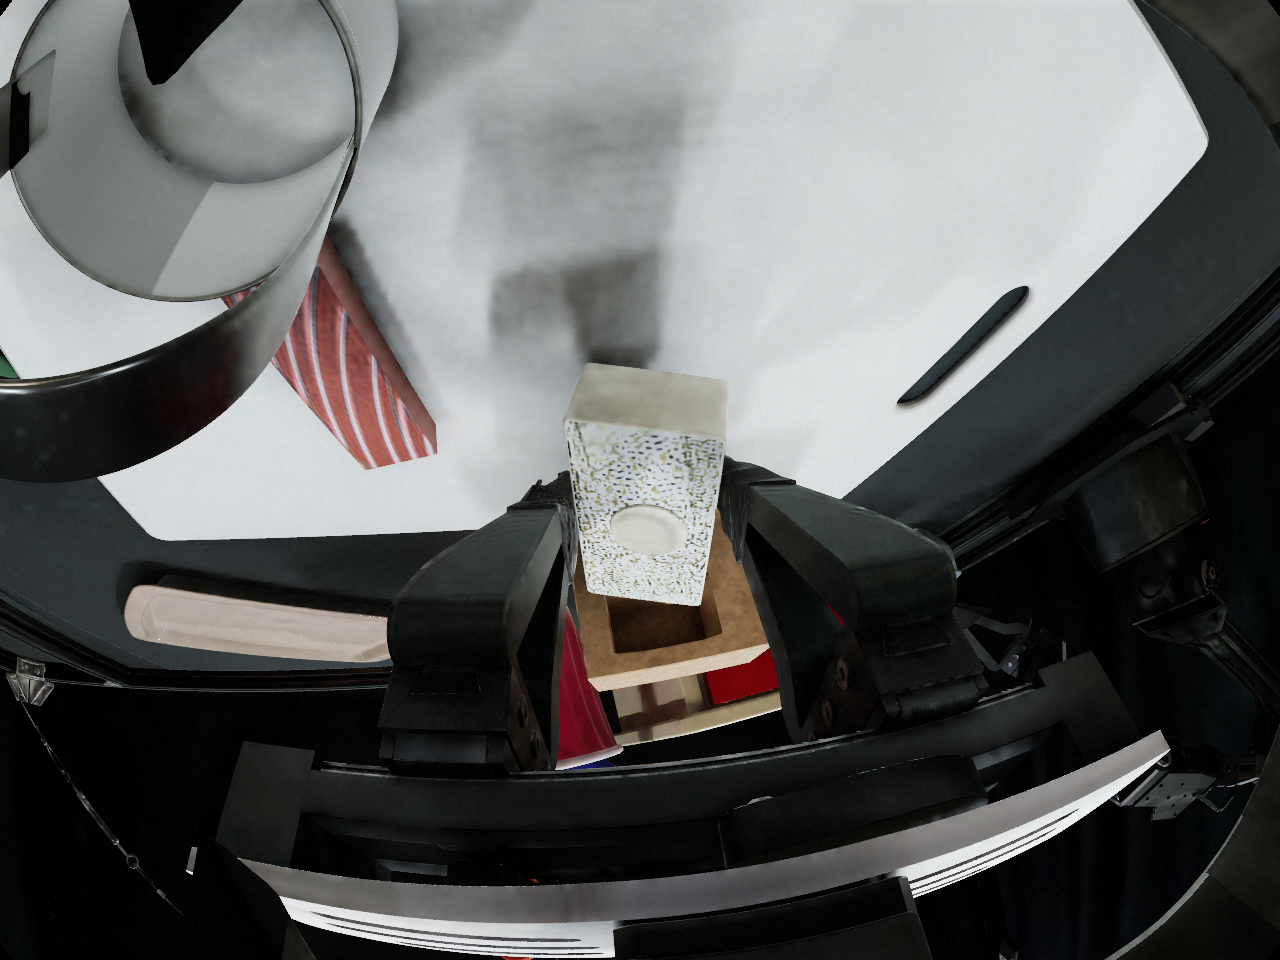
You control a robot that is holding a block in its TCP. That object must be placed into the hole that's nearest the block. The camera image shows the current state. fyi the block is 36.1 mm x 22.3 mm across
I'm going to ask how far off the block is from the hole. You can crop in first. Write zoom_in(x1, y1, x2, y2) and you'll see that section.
zoom_in(400, 250, 850, 700)
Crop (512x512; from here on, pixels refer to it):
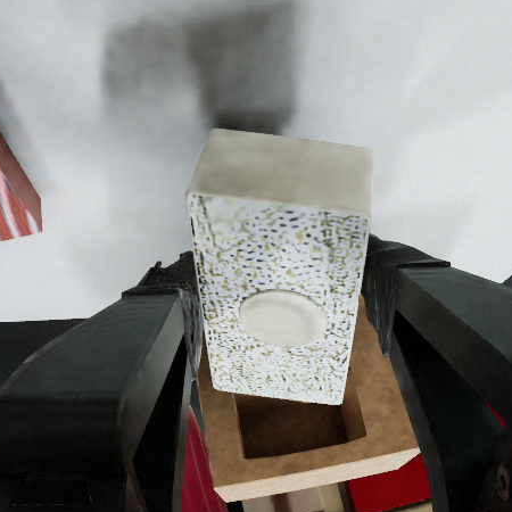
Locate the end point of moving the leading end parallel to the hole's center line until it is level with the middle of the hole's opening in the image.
(281, 377)
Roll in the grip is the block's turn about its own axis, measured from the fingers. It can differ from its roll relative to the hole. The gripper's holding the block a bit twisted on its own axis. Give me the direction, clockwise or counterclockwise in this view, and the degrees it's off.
Clockwise, 14°
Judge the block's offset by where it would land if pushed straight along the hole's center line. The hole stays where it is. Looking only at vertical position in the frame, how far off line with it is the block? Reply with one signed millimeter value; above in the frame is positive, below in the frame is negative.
+11.2 mm
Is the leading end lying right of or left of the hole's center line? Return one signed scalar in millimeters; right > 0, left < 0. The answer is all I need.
-5.0
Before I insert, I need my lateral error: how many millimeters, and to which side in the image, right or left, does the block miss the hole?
5.0 mm, left
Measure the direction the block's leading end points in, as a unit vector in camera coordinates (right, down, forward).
[0.01, 0.68, 0.73]
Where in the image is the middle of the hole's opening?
(298, 413)
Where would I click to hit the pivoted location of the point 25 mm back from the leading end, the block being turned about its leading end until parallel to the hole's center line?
(283, 336)
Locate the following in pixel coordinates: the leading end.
(282, 366)
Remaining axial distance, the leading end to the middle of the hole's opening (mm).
Hard to tell when looking along the axis: probably 0 to 19 mm. A side view would help.
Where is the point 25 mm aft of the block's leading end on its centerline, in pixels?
(282, 312)
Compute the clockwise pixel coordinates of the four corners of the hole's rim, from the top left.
(231, 387), (350, 365), (367, 438), (243, 462)
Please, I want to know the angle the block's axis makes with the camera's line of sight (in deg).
33
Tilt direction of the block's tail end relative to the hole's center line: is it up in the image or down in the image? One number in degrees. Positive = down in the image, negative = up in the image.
-16
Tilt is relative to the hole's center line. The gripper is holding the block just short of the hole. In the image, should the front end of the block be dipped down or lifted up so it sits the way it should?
up
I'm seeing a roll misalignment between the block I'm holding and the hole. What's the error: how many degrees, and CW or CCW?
19° CW
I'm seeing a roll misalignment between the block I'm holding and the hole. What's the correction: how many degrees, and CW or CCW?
19° CCW
